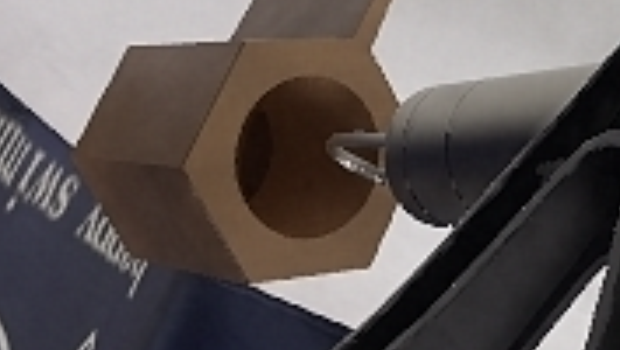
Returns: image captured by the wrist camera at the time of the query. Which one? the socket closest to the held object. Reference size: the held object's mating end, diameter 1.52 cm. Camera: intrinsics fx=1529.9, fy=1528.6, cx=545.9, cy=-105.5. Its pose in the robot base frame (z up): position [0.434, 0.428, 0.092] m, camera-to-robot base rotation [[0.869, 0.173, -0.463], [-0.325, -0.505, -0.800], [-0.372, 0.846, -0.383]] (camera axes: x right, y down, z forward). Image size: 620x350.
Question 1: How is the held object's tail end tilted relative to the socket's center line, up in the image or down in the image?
up
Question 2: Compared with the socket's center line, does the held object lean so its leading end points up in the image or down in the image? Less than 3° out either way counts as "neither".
down
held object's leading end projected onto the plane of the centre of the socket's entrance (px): (309,160)
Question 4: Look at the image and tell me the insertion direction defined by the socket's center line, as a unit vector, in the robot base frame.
[-0.87, -0.49, 0.00]
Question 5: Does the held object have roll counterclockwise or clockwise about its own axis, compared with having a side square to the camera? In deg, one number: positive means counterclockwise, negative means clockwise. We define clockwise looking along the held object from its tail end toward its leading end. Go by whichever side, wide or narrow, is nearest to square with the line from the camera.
-29
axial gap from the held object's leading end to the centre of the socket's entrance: 10.1 mm
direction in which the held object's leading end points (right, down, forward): [-0.65, 0.18, 0.73]
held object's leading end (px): (350,163)
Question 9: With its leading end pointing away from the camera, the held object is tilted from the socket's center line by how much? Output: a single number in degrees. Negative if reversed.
-4
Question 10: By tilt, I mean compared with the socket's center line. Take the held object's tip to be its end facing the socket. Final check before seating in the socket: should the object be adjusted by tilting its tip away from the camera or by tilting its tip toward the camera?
It should be adjusted by tilting its tip 4° away from the camera.
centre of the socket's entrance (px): (309,156)
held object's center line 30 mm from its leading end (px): (514,148)
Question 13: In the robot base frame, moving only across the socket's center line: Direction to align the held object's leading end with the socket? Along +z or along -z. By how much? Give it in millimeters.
-z, 0.4 mm
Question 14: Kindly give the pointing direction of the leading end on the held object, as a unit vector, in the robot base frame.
[-0.88, -0.47, 0.11]
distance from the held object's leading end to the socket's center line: 0.5 mm
